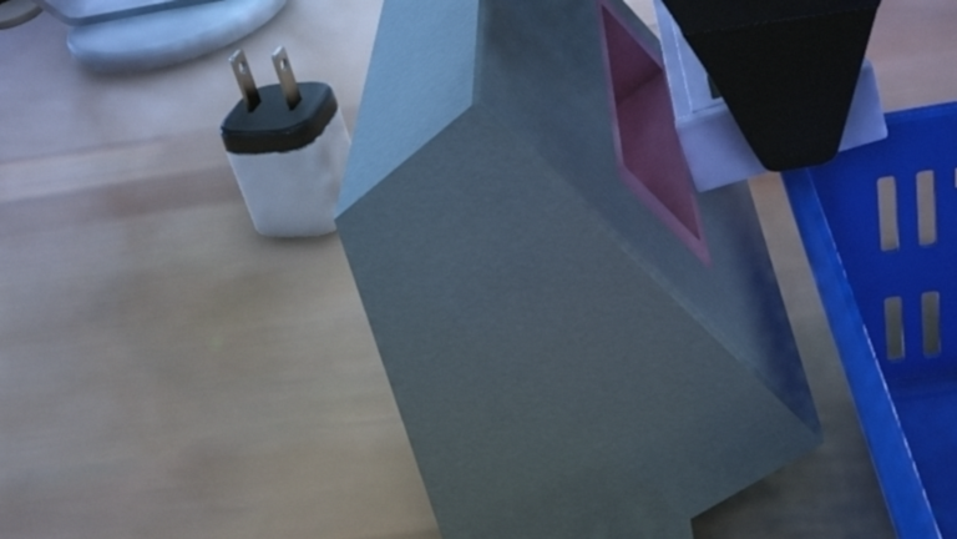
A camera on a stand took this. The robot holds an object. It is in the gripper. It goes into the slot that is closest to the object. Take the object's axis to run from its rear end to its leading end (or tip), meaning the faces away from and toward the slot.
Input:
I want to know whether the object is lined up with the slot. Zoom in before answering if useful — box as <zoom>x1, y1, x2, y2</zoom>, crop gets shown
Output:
<zoom>460, 0, 870, 410</zoom>
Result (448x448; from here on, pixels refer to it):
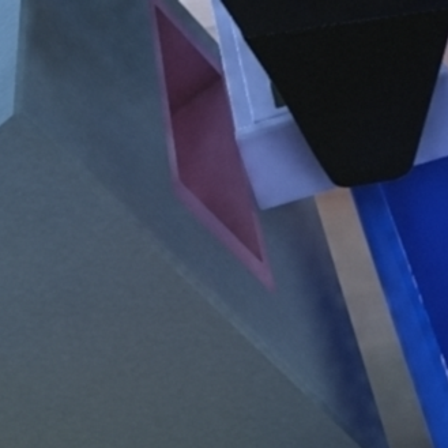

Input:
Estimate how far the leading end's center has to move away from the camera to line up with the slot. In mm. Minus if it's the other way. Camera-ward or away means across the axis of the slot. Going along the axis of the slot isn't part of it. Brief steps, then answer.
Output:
Leading end at [230, 85], slot at [203, 120]
Gap along the axis ≈ 4.0 mm
Pushed straight in, it lands at [212, 99]
Its miss has a component of 19.9 px farther from the camera
Scale that way ≈ 1.36 px/mm
Offset = 19.9 / 1.36 = 14.6 mm
Answer: -14.6

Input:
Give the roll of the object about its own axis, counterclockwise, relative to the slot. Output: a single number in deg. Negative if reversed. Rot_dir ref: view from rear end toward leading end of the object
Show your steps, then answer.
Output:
Across its leading end, its midline runs from [218, 50] to [241, 120]
Matched to the slot, that would run from [218, 49] to [241, 120]
So it's rolled about 2° counterclockwise
Answer: 2

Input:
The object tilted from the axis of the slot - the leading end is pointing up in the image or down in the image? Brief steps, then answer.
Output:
Leading end at [230, 85]
10 mm back along its center line: [285, 67]
If it were straight, that would be at [276, 50]
The difference has a component of 19.8 px down in the image
At about 5.76 px/mm, that's 19.8 / 5.76 = 3.4 mm
Its rear end leans asin(3.4 / 10) = 20° that way, so its leading end points up in the image
Answer: Up

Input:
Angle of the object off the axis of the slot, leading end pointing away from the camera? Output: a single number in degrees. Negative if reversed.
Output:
-9

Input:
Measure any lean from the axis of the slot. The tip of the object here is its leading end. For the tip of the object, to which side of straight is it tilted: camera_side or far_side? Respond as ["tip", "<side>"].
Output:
["tip", "camera_side"]

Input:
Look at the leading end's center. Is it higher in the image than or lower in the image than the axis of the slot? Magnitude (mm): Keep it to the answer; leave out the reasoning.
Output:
1.9 mm higher

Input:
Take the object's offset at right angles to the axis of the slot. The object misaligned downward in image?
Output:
No

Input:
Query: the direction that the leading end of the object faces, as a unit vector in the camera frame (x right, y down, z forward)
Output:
[-0.93, 0.27, 0.25]

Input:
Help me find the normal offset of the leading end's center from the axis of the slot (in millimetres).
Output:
14.7
